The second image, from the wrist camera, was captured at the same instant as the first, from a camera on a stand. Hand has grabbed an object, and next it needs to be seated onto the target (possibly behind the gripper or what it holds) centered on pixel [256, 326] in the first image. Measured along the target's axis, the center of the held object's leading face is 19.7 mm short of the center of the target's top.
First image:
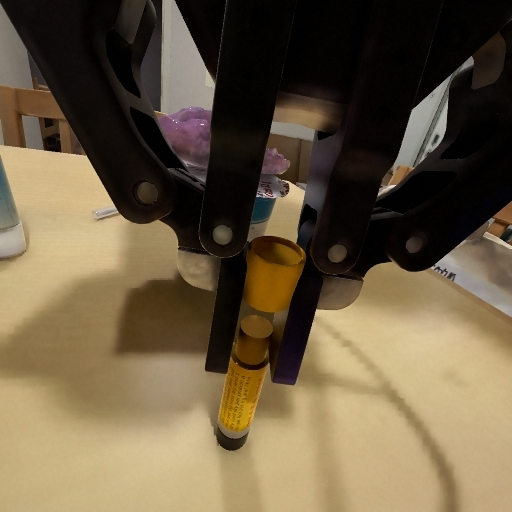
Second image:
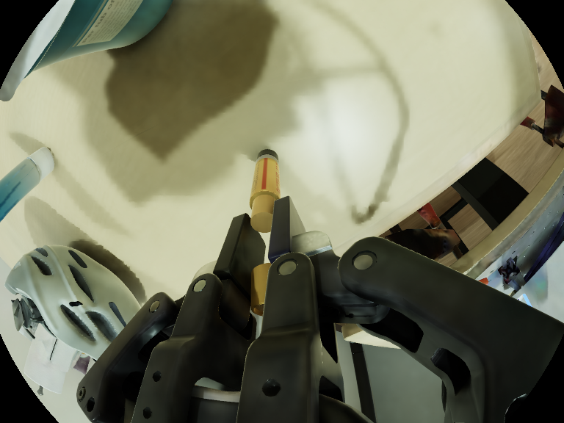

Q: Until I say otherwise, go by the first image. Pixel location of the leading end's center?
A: (266, 294)
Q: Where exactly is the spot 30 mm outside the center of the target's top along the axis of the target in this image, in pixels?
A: (274, 250)
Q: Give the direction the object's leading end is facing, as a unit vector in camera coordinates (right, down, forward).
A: [-0.18, 0.83, 0.52]
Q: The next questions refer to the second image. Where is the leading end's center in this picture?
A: (271, 272)
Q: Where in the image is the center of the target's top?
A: (264, 222)
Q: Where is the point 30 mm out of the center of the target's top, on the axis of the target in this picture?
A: (262, 284)
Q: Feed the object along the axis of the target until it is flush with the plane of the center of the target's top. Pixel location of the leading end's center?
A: (271, 236)
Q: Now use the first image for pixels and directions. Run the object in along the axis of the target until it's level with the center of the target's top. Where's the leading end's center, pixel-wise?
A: (254, 343)
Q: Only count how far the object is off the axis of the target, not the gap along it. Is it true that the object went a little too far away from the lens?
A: No
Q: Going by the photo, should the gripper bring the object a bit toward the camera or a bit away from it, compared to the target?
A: A bit away from the camera, 8.5 mm.
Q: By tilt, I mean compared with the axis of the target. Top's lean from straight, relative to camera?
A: 5° toward the camera.
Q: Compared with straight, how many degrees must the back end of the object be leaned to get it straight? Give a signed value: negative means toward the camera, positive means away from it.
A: +5°
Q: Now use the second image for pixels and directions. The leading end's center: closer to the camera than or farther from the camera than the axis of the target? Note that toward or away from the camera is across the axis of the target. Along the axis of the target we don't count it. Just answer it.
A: Farther
